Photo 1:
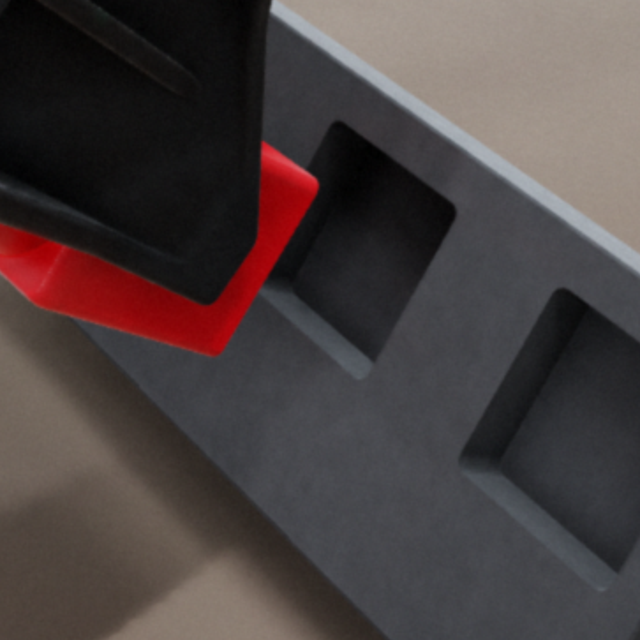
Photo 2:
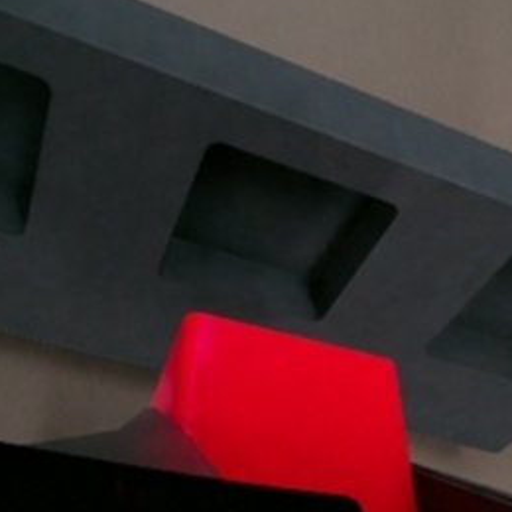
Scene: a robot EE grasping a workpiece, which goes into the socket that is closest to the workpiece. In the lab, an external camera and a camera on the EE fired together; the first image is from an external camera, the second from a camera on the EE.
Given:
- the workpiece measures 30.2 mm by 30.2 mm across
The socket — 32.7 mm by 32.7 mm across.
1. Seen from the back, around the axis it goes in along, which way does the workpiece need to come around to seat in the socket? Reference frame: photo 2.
Clockwise
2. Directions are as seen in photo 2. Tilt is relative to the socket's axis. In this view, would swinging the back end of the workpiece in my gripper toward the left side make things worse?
No
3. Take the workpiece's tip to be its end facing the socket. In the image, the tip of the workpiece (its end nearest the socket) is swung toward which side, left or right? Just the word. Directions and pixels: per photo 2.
left
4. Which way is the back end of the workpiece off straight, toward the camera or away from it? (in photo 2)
Toward the camera, by 5.6°.
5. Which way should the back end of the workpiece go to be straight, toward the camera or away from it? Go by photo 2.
Away from the camera, by 5.6°.
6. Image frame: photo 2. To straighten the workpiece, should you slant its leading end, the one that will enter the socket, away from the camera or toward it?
toward
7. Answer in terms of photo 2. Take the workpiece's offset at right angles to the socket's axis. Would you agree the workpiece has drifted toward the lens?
No
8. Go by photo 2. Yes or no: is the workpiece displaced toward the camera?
No
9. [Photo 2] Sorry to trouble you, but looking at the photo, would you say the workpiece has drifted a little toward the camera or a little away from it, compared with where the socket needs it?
away
